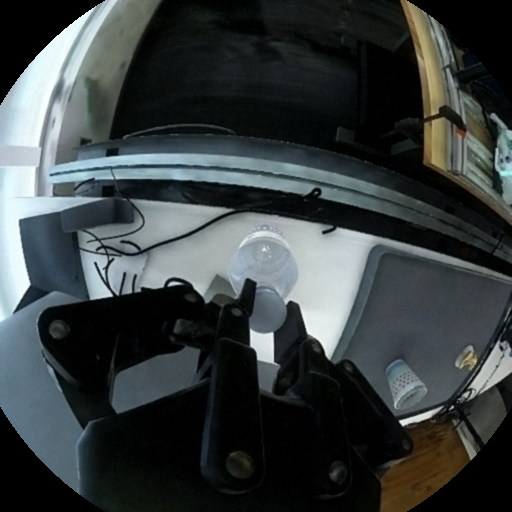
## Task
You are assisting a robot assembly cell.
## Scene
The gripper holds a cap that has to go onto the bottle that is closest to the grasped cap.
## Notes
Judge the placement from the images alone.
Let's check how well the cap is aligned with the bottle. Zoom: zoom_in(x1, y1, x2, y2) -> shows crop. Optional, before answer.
zoom_in(190, 250, 290, 350)
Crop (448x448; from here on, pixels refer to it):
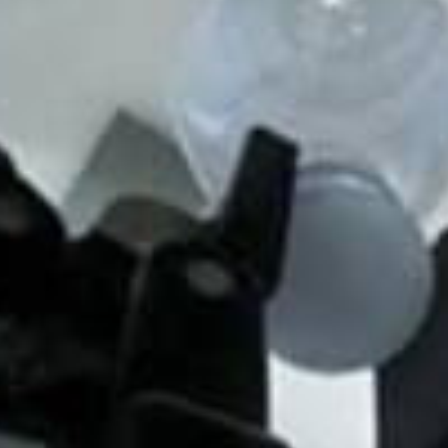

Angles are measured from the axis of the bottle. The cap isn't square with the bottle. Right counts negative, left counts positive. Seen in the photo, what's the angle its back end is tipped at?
-8.3°

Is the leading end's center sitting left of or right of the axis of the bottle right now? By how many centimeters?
Right, 0.02 cm

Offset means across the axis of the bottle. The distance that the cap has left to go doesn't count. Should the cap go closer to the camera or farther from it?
Farther

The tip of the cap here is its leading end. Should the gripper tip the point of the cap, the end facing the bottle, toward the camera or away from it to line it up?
Toward the camera

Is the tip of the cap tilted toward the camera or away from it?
away
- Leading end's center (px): (322, 255)
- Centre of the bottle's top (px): (325, 174)
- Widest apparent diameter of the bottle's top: 134 px
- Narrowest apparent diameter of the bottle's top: 121 px
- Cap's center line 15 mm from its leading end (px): (337, 282)
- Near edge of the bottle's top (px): (329, 111)
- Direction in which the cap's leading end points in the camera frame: [-0.10, 0.01, 0.99]
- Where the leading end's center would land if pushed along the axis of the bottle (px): (327, 166)
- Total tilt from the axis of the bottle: 18.5 deg
